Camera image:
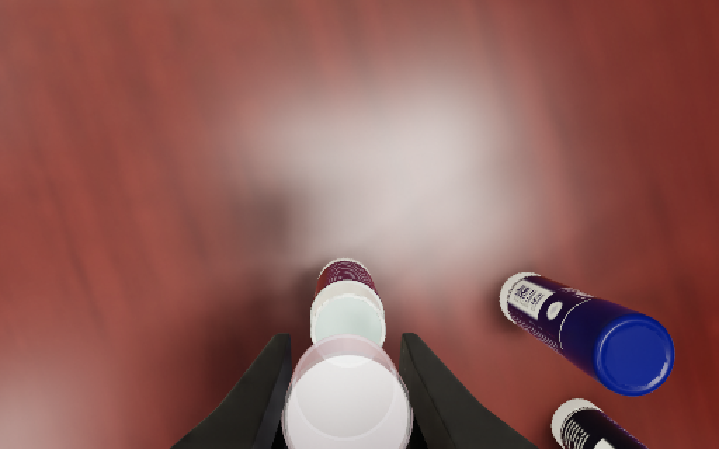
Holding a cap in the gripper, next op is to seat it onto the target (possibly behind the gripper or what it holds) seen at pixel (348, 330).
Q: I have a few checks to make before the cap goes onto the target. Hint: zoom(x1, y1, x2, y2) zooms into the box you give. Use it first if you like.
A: zoom(190, 209, 430, 449)
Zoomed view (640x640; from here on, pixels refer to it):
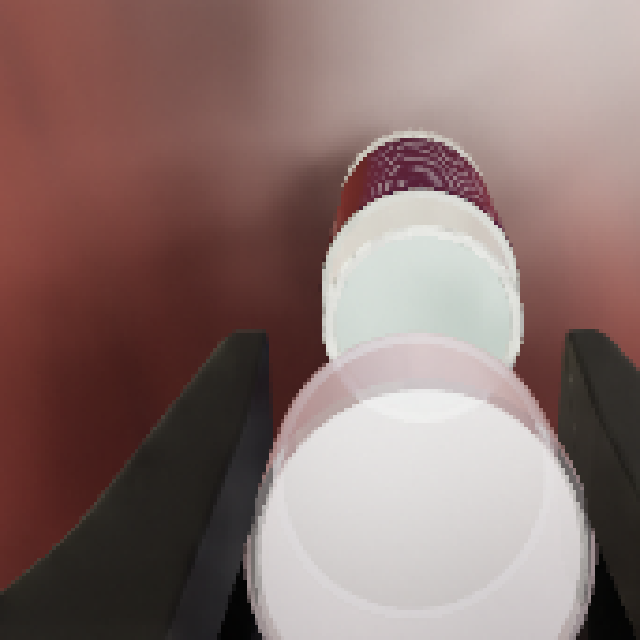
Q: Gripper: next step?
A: Tilt the cap's back end 6.1° toward the bottom of the picture, pivoting on its leading end. Move the cap 1 mm to the right and 5 mm toward the top of the picture. Then slide it straight on.
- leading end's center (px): (414, 475)
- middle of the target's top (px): (423, 325)
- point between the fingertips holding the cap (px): (416, 386)
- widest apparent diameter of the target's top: 202 px
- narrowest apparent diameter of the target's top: 196 px
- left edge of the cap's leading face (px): (271, 477)
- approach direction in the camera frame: [-0.04, -0.05, 1.00]
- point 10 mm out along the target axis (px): (425, 348)
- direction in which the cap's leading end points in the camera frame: [-0.05, 0.06, 1.00]
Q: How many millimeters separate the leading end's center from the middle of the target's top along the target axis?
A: Unclear from nearly end-on: probably 19 to 37 mm. A look from the side would help.
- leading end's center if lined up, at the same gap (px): (430, 419)
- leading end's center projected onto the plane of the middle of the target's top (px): (410, 369)
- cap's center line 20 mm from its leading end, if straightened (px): (417, 568)
